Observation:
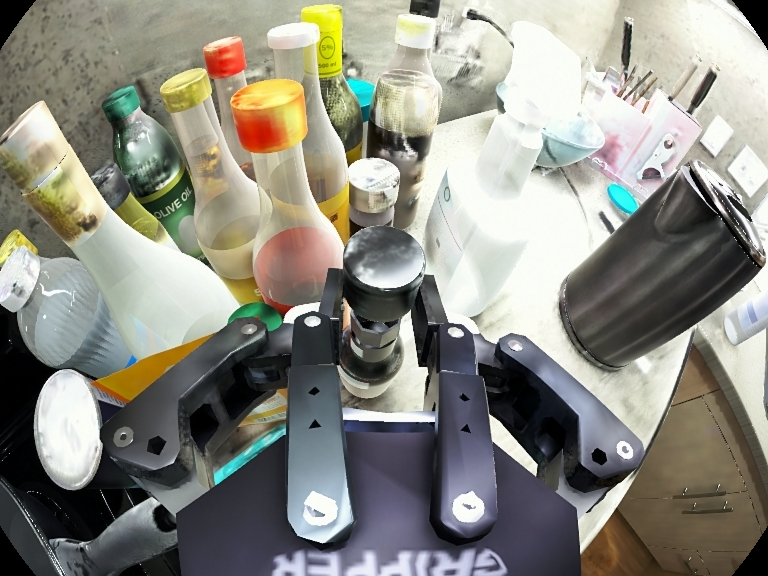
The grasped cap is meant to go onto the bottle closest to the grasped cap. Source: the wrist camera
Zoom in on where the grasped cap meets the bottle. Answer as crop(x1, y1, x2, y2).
crop(300, 250, 440, 390)
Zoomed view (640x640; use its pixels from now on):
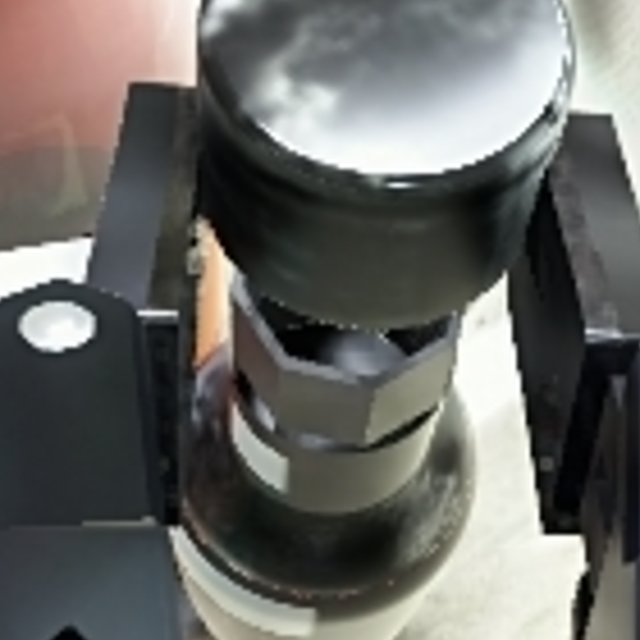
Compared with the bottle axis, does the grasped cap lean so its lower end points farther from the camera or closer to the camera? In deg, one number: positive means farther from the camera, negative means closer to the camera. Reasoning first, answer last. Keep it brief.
If it were straight, the grasped cap would be seen about 29° from end-on
It's seen about 32° from end-on
Its back end leans 32 - 29 = 3° farther from the camera, so its lower end points closer to the camera
Final answer: -3
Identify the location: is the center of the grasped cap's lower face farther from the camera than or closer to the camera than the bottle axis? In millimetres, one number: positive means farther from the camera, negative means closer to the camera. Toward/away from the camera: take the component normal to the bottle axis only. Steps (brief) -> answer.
Lower end at (367, 177), bottle at (355, 273)
Gap along the axis ≈ 24.4 mm
Pushed straight on, it lands at (352, 281)
Its miss has a component of 8.0 px closer to the camera
Scale that way ≈ 7.94 px/mm
Offset = 8.0 / 7.94 = 1.0 mm
Final answer: -1.0
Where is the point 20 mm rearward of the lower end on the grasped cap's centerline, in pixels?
(383, 55)
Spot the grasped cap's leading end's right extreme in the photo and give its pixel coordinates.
(536, 200)
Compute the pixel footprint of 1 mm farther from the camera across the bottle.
7.9
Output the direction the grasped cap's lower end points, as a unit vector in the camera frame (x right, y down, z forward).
[-0.08, 0.53, 0.84]
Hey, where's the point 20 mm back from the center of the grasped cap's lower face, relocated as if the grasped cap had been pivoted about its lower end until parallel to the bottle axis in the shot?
(382, 66)
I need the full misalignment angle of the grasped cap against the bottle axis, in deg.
3°
